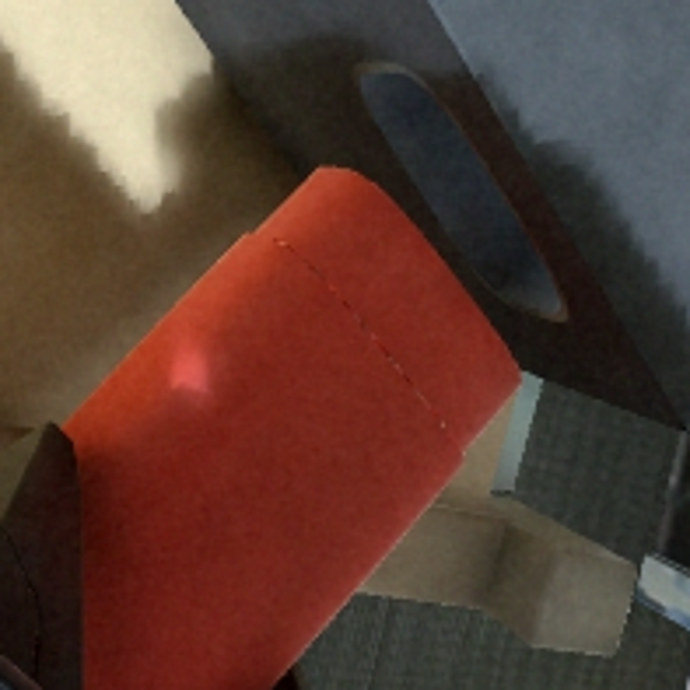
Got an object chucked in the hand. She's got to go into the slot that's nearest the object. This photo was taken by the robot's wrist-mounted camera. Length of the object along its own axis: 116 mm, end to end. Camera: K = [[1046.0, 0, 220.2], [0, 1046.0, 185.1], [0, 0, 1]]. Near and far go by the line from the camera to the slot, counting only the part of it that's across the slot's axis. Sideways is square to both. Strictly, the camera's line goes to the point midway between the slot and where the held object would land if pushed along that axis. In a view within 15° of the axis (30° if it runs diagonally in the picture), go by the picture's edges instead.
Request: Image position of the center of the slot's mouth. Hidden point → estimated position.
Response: [459, 195]
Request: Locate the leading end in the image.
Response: [422, 276]
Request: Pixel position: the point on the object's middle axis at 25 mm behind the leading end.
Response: [297, 414]
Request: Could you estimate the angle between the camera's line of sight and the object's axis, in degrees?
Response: 71
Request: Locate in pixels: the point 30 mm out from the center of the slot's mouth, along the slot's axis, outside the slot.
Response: [308, 342]
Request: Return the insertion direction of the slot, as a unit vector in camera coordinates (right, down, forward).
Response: [0.72, -0.64, 0.26]
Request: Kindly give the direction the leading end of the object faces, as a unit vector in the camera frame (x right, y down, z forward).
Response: [0.69, -0.68, 0.26]
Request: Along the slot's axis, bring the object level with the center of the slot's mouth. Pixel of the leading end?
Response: [485, 214]
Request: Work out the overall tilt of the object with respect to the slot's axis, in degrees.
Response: 3
